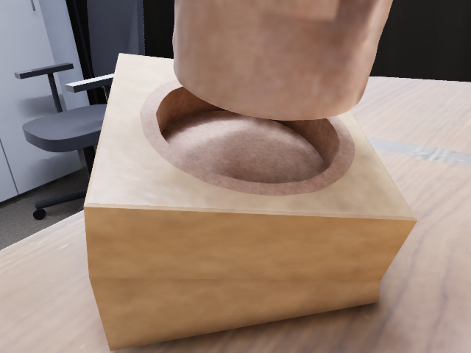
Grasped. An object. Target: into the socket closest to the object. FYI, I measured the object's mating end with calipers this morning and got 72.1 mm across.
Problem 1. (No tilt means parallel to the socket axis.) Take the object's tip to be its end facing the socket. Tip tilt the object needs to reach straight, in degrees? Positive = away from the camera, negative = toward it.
+3.4°

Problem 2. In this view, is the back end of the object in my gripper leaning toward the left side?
Yes

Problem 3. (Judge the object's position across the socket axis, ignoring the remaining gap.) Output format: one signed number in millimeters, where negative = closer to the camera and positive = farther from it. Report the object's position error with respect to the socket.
3.8

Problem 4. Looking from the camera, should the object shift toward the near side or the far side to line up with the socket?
Near side

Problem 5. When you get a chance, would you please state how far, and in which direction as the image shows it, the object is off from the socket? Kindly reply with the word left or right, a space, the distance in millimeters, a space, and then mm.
right 2.9 mm
